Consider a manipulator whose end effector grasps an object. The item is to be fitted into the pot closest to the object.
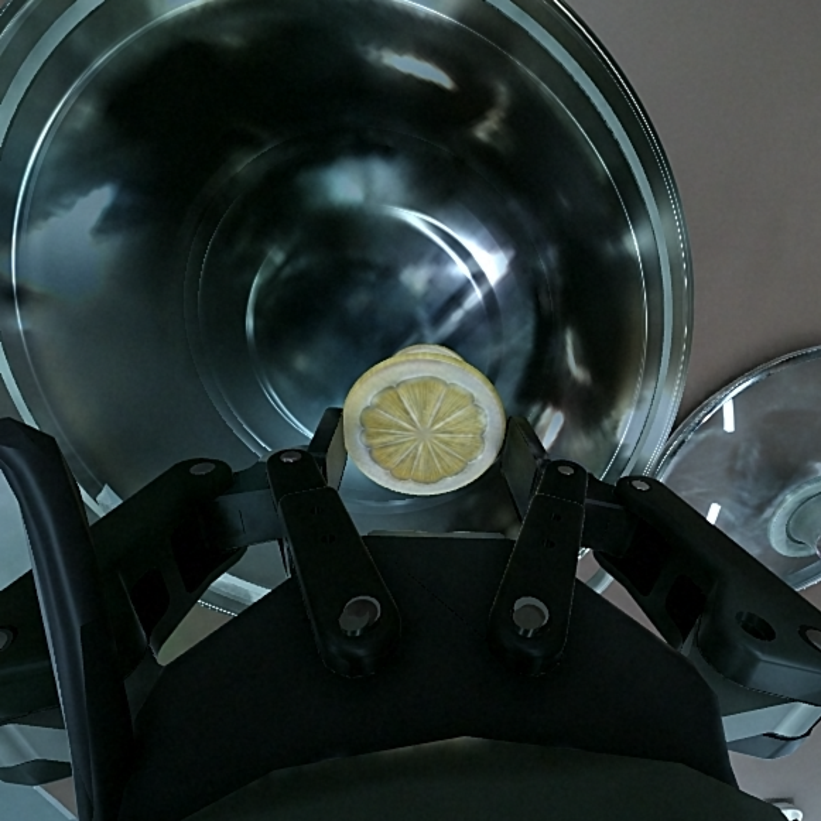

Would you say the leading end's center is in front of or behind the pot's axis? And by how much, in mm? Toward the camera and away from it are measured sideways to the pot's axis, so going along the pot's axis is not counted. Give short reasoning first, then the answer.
Leading end at (424, 427), pot at (358, 392)
Gap along the axis ≈ 10.2 mm
Pushed straight in, it lands at (424, 418)
Its miss has a component of 12.1 px away from the viewer
Scale that way ≈ 2.41 px/mm
Offset = 12.1 / 2.41 = 5.0 mm
Answer: 5.0 mm behind

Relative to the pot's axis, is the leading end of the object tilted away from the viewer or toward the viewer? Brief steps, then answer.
If it were straight, the object would be seen about 23° from end-on
It's seen about 32° from end-on
Its back end leans 32 - 23 = 9° away from the viewer, so its leading end points toward the viewer
Answer: Toward
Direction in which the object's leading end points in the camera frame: [-0.06, -0.58, 0.81]
